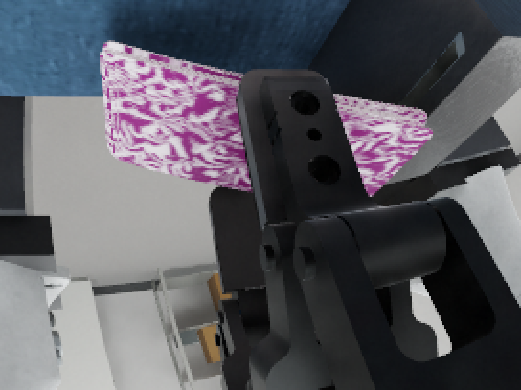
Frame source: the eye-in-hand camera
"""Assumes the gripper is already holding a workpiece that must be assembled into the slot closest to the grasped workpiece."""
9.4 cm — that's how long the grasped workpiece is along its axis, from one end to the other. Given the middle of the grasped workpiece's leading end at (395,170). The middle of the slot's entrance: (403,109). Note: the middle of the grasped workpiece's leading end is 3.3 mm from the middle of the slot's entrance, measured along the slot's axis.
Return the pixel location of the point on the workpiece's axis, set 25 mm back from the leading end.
(321,159)
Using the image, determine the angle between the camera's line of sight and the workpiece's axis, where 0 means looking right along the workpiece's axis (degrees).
65
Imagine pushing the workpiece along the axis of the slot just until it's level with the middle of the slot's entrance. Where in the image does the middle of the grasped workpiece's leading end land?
(402,169)
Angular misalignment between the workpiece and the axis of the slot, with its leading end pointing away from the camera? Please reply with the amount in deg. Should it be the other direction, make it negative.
-18
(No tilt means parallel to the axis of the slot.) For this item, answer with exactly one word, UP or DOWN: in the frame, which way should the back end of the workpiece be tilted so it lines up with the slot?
DOWN
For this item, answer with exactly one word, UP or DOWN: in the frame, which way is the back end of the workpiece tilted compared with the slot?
UP
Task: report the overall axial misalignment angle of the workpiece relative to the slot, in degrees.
25
